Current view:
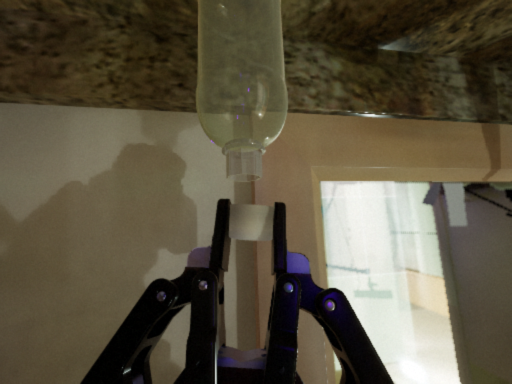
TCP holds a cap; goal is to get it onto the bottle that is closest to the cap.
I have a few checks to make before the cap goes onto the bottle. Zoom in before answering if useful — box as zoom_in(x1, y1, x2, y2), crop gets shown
zoom_in(190, 140, 310, 260)
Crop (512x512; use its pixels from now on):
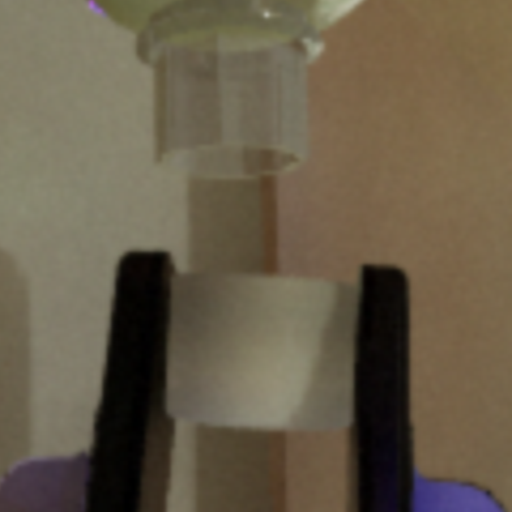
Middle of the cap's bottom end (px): (267, 283)
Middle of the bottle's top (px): (232, 162)
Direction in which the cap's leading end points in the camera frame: [0.06, -0.99, 0.14]
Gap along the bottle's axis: 18.4 mm
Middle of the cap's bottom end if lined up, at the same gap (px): (235, 286)
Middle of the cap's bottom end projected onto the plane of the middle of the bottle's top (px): (263, 156)
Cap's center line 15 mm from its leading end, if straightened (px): (270, 390)
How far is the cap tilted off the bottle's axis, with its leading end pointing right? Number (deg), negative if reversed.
+5
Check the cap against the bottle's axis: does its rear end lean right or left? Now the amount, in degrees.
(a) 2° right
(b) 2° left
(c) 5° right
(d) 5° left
d
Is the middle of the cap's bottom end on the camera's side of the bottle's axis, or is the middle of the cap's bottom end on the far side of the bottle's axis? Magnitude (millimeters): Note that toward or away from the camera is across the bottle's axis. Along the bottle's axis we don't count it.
Can't tell exactly from this view: probably between 10.0 mm to the camera's side and 1.0 mm to the far side. I'd look again from closer, or from another side.
